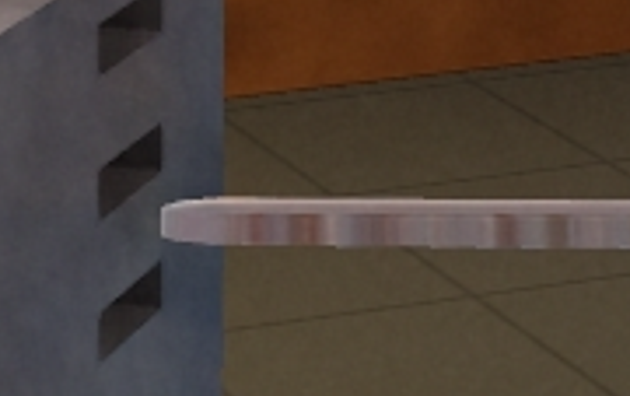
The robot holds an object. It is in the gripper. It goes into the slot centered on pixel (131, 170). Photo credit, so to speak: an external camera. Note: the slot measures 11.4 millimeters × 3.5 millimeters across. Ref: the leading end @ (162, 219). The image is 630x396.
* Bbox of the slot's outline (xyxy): [98, 121, 162, 221]
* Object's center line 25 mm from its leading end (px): (541, 222)
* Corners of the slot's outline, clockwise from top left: (98, 170), (162, 121), (162, 170), (98, 221)
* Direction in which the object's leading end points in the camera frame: [-0.97, 0.02, 0.23]
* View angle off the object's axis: 78°
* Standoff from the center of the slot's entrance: 2 mm
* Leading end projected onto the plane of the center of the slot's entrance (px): (137, 216)
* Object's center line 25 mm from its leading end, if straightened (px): (529, 267)
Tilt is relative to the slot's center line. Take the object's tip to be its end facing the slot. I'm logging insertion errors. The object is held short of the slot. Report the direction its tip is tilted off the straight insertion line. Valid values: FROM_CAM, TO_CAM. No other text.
TO_CAM
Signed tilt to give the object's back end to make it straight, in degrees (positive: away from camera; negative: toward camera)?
-8°
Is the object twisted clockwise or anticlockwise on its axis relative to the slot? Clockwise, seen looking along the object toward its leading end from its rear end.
Clockwise
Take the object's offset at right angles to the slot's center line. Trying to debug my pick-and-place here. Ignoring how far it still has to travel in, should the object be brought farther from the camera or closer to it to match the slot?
Closer
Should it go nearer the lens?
Yes
